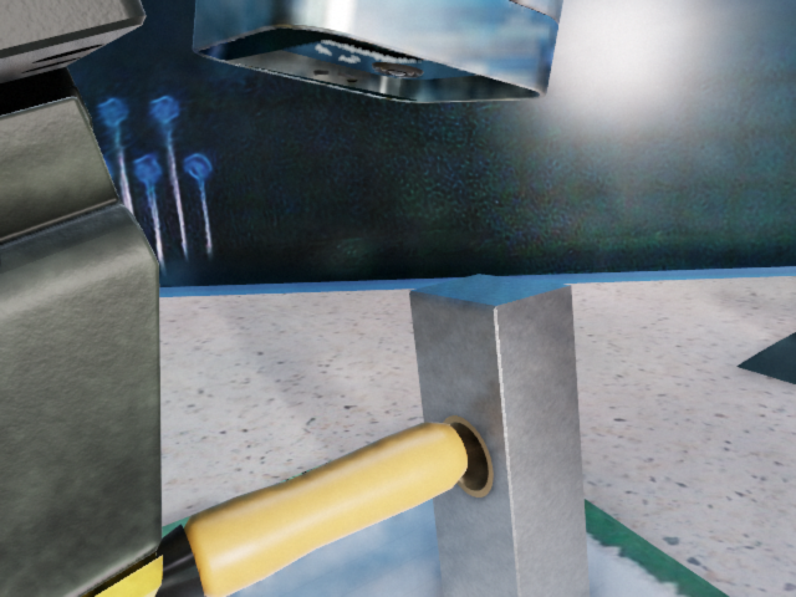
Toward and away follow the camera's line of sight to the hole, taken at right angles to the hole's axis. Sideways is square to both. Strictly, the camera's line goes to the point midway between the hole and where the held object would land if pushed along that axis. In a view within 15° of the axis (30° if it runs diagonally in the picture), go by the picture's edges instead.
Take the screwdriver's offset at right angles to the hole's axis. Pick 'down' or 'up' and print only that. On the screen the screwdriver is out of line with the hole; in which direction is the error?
up
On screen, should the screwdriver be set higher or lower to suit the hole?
lower
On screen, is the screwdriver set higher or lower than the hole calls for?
higher
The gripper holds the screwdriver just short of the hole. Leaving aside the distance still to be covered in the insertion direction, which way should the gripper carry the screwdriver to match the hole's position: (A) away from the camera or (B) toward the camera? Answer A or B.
A
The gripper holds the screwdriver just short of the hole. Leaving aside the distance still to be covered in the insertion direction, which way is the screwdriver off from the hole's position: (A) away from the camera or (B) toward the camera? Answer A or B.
B
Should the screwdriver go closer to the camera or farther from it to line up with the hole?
Farther
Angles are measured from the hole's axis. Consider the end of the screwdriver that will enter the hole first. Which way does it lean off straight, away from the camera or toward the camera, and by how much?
Toward the camera, 3°
